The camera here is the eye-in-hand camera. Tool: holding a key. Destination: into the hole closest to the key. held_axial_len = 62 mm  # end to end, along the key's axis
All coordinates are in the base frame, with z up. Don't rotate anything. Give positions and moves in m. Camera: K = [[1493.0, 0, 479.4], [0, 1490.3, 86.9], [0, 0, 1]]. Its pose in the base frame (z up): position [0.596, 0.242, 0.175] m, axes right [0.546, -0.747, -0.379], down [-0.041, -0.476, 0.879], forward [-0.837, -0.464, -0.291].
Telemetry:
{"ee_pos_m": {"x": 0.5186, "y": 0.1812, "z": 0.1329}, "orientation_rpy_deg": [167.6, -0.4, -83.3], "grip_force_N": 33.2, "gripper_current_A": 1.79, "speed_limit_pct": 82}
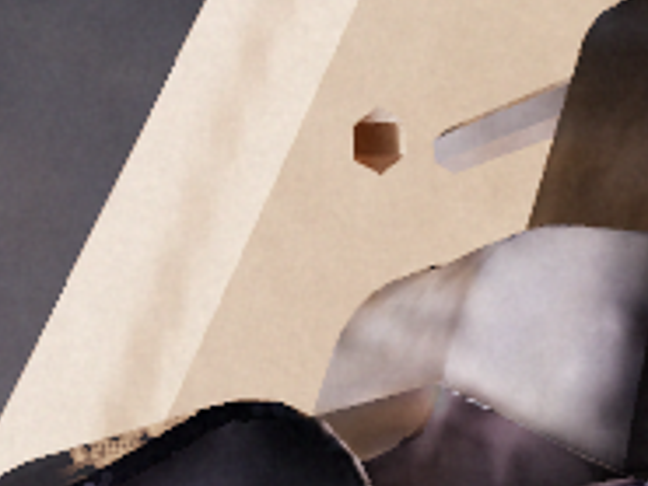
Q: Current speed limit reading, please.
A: 82%
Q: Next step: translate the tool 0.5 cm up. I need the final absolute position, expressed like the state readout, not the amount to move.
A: {"x": 0.5186, "y": 0.1812, "z": 0.1379}
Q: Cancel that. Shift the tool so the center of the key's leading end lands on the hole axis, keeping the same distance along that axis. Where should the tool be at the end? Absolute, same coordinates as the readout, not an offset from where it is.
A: {"x": 0.5186, "y": 0.1740, "z": 0.1277}
